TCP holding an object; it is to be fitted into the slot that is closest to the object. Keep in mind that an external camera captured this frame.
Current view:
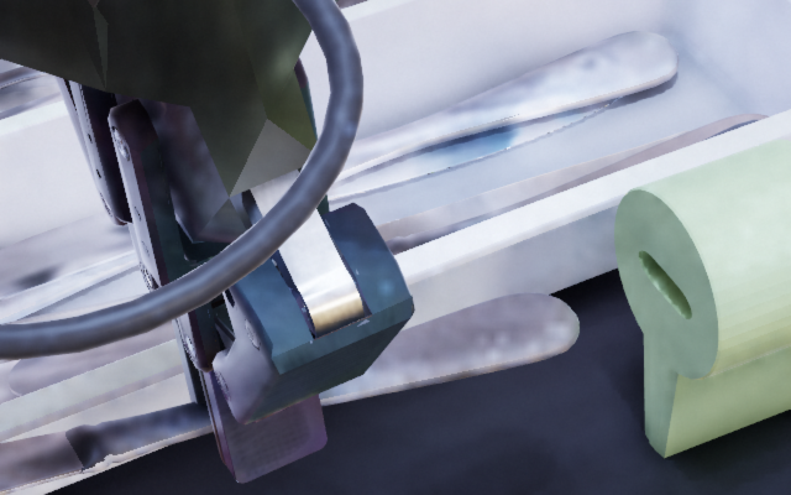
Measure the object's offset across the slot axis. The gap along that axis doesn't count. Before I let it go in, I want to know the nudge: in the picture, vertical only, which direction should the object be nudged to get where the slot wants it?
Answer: Down
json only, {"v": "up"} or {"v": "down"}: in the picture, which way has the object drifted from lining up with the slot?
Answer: {"v": "up"}
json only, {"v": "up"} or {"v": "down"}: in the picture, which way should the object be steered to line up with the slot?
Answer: {"v": "down"}
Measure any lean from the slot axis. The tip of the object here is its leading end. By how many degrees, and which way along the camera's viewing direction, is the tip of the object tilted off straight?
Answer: 5° away from the camera
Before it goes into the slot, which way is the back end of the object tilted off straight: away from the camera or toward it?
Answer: The back end is tilted 5° toward the camera.
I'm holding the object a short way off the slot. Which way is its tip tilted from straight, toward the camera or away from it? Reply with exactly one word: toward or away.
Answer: away
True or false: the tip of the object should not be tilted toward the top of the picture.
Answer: False
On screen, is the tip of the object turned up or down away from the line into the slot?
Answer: down
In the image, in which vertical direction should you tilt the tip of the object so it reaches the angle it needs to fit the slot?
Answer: Up
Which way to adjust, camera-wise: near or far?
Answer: Far.
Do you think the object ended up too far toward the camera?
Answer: Yes
